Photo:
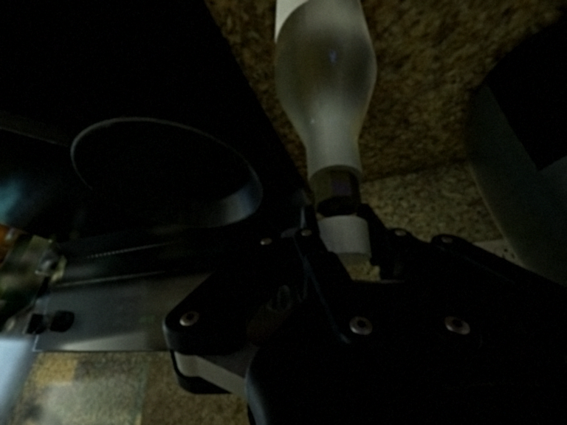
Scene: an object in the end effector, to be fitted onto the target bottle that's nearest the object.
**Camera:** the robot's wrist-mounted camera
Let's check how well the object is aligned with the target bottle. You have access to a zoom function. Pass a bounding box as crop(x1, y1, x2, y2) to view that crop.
crop(290, 180, 400, 290)
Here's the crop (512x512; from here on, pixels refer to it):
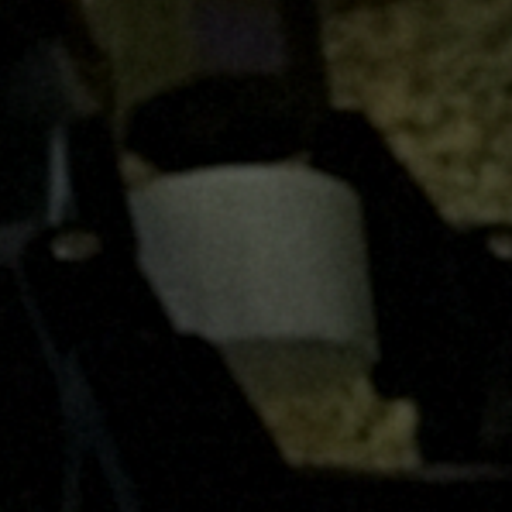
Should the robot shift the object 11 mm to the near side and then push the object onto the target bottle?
Not yet. Tilt the object's rear end 5° to the near side, pivoting on its leading end. Then make that move, and slide it straight on.
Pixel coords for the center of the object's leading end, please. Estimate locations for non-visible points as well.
[228, 219]
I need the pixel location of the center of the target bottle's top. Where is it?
[223, 128]
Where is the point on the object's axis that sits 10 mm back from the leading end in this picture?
[237, 297]
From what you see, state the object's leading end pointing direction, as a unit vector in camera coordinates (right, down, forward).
[-0.01, -0.90, 0.43]
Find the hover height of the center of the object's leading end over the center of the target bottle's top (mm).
6
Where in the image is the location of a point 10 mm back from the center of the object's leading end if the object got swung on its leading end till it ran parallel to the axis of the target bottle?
[236, 294]
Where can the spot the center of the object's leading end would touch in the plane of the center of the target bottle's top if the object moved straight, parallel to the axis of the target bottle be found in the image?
[224, 174]
